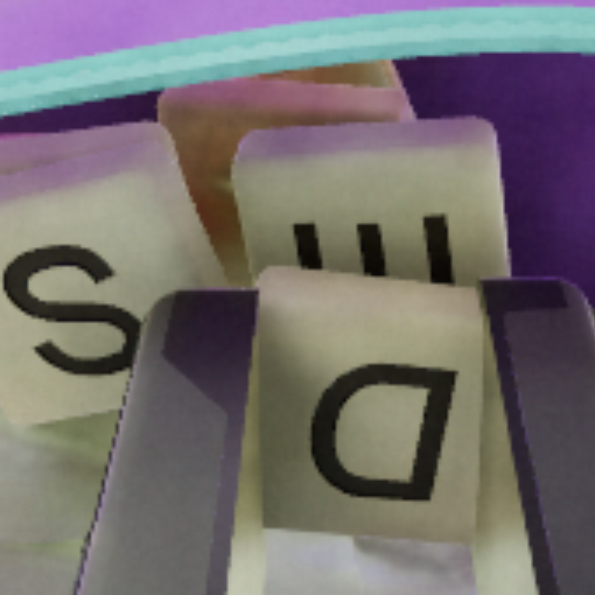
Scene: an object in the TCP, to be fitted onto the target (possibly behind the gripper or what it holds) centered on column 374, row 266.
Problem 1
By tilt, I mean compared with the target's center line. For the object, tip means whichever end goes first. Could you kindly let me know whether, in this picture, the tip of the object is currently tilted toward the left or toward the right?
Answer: The tip is tilted toward the left.
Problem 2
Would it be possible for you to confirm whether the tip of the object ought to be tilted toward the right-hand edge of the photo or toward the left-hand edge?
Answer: It ought to be tilted toward the right-hand edge.
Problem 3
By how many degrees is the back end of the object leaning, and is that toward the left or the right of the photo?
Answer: 7°, toward the right.
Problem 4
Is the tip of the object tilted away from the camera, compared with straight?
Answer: Yes
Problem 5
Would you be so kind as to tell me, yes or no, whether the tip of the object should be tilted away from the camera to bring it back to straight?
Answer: No
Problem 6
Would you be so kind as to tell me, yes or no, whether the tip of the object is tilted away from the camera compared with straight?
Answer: Yes
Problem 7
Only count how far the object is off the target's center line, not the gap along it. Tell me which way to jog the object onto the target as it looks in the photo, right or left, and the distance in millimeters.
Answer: Left, 1.3 millimeters
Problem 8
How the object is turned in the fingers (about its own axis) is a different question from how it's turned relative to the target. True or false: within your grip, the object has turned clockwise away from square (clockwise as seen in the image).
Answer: True
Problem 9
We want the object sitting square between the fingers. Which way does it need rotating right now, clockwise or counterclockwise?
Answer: It needs rotating counterclockwise, by 8°.
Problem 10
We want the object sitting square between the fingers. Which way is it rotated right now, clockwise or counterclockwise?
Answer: Right now it's rotated clockwise, by 8°.
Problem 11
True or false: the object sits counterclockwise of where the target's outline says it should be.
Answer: False.
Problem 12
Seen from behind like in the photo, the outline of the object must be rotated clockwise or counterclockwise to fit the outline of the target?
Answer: counterclockwise
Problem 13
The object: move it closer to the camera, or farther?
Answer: Closer
